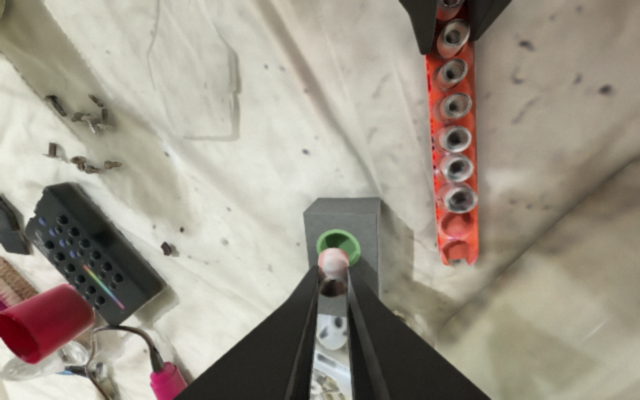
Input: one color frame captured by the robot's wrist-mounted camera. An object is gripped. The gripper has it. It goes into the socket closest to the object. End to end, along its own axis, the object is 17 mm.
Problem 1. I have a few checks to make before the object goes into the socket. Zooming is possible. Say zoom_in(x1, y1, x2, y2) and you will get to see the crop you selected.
zoom_in(290, 200, 390, 300)
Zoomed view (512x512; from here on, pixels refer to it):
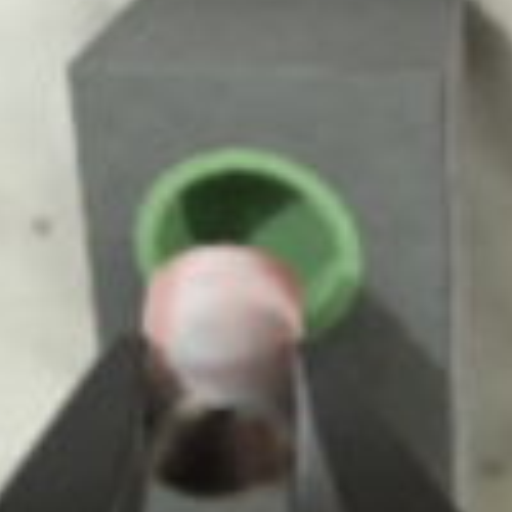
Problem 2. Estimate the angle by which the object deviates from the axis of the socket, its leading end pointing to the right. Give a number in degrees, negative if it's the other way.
-17
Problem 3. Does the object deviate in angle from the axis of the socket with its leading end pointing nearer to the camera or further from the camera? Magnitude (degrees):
nearer, 10°
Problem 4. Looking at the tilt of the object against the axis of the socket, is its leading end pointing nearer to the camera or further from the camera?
nearer
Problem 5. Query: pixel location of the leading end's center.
[223, 300]
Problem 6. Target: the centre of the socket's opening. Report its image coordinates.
[245, 252]
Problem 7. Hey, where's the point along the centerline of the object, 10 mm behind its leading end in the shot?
[223, 387]
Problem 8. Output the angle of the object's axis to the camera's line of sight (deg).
46°
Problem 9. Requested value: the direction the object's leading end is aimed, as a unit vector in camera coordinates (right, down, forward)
[0.05, -0.54, 0.84]
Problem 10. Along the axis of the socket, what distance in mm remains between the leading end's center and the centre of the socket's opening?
9.7 mm
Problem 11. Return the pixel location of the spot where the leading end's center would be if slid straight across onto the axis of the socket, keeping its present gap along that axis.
[223, 302]
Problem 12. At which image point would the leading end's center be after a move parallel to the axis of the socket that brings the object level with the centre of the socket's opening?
[245, 250]
